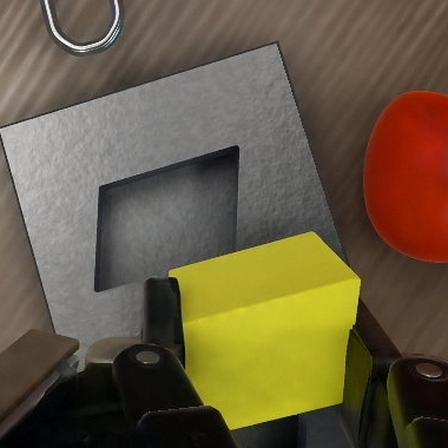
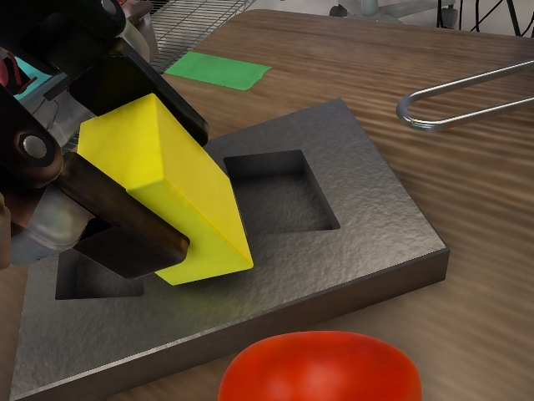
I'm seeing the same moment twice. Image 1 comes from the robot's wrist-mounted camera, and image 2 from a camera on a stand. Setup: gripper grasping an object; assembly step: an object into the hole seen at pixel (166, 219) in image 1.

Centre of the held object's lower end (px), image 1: (236, 300)
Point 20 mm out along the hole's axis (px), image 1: (165, 213)
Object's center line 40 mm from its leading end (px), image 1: (260, 364)
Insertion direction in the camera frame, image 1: [0.10, 0.06, 0.99]
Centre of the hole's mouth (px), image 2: (275, 189)
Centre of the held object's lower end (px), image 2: (203, 229)
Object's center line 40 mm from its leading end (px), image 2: (114, 146)
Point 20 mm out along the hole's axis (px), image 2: (264, 145)
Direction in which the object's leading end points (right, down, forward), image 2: [0.47, 0.57, 0.67]
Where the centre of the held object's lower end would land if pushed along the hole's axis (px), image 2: (207, 238)
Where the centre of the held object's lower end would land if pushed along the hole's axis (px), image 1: (234, 300)
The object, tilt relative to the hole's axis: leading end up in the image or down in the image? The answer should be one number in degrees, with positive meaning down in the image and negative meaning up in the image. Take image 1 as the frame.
-16.9
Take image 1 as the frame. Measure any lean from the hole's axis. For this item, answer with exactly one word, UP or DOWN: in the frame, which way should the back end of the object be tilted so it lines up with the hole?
UP
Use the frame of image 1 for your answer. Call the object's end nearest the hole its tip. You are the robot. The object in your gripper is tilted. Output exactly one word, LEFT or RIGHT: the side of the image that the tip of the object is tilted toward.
LEFT
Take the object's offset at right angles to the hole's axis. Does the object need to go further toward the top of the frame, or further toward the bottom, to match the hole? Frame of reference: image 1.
Further toward the top
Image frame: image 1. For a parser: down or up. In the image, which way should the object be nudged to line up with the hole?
up
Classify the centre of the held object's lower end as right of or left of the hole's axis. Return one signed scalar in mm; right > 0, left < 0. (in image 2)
-26.9
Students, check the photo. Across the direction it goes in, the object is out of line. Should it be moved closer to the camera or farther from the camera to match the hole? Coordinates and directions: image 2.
Farther
